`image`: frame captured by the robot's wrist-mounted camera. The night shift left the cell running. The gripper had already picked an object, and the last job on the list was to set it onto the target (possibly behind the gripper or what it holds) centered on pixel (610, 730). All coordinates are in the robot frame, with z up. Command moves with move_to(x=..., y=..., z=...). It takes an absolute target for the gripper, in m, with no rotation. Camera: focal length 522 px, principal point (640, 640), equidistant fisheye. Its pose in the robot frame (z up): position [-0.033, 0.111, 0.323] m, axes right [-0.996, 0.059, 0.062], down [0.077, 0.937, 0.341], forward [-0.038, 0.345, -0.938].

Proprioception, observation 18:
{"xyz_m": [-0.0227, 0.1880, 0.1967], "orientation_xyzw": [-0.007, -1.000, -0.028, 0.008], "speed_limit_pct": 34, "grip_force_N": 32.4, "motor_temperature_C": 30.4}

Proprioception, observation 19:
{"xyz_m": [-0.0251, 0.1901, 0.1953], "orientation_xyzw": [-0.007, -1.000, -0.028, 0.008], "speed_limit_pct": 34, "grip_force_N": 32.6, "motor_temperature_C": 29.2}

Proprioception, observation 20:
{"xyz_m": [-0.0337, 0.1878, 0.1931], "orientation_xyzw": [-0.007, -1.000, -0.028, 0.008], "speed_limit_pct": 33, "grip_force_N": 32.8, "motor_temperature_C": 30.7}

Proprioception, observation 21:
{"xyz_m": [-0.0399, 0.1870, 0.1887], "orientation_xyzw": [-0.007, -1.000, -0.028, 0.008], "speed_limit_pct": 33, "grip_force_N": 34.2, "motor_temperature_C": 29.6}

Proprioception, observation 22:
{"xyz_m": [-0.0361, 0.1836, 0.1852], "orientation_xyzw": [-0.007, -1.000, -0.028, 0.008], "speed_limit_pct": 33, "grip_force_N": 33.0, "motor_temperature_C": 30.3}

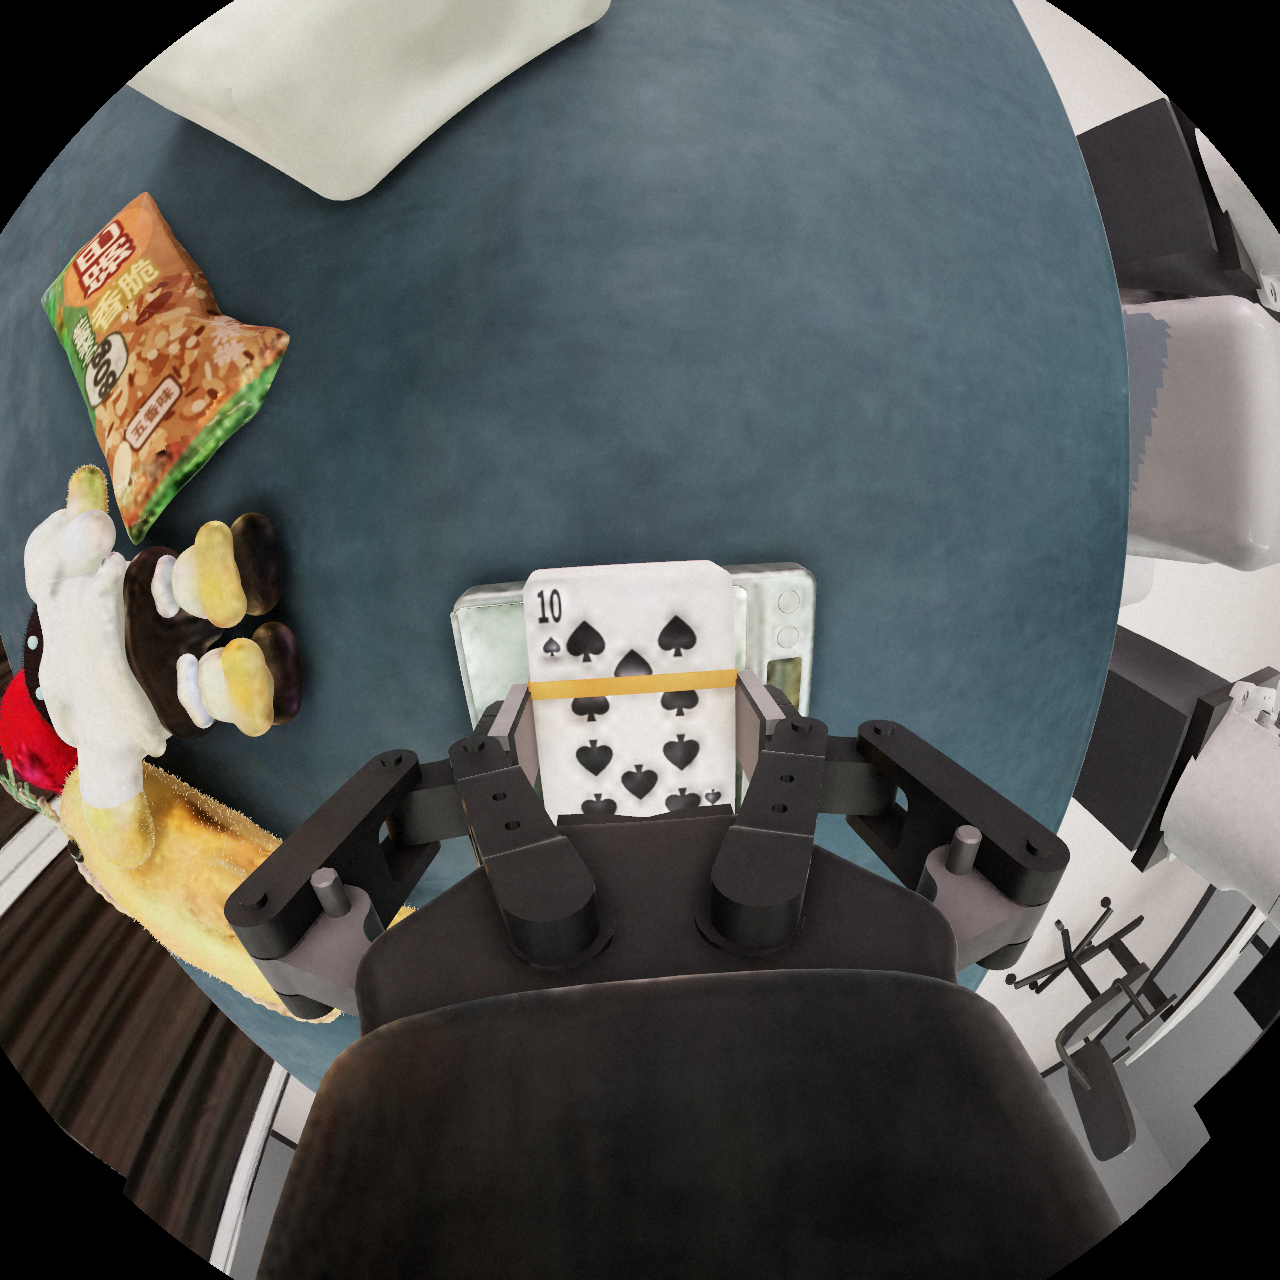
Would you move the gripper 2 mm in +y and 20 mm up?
move_to(x=-0.0361, y=0.1856, z=0.2052)

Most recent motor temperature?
30.3 C

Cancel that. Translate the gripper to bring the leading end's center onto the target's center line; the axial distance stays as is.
move_to(x=-0.0283, y=0.2022, z=0.1852)
